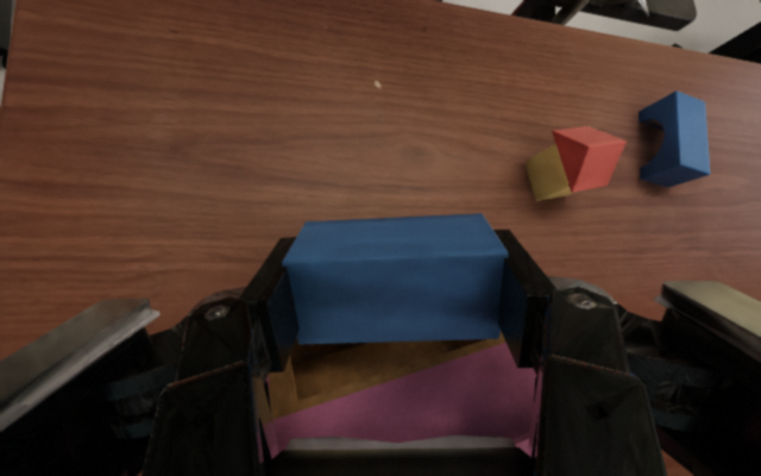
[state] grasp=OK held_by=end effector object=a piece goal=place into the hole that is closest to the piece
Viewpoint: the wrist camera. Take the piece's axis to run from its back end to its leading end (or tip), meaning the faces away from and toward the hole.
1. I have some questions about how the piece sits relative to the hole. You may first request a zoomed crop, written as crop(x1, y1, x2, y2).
crop(230, 26, 680, 476)
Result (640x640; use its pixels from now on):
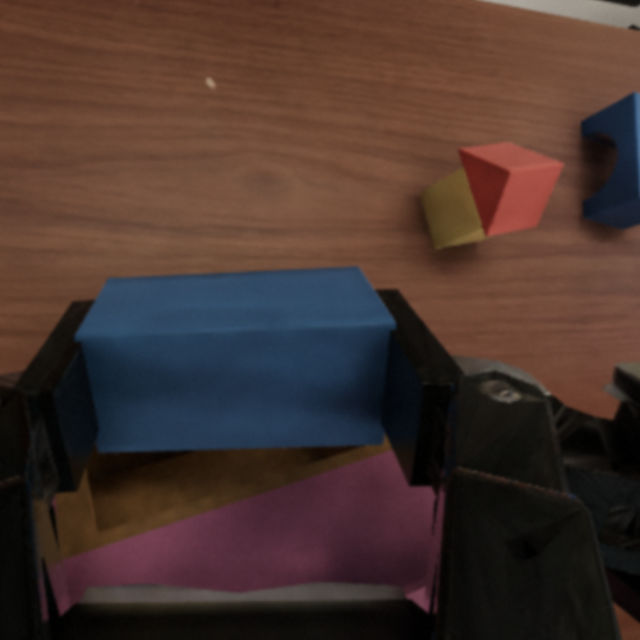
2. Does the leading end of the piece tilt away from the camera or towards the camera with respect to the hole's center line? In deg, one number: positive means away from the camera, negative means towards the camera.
0
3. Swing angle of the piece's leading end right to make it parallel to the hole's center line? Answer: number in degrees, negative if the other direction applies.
0
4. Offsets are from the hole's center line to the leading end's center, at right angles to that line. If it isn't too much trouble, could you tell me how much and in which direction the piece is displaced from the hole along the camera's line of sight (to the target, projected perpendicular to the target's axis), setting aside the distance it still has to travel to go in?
2.3 mm toward the camera
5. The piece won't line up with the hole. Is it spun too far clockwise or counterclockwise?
It's spun 22° too far clockwise.
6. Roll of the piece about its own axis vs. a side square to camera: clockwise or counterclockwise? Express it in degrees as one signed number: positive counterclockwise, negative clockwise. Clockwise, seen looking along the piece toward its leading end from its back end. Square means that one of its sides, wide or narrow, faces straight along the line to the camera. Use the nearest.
-1
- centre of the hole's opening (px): (216, 438)
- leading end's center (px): (237, 407)
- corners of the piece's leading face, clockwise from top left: (123, 377), (352, 369), (384, 446), (96, 454)
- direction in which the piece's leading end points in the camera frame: [0.06, 0.90, 0.42]
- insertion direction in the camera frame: [0.05, 0.91, 0.42]
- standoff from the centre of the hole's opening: 10.6 mm
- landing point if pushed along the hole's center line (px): (238, 443)
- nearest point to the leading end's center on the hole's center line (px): (214, 402)
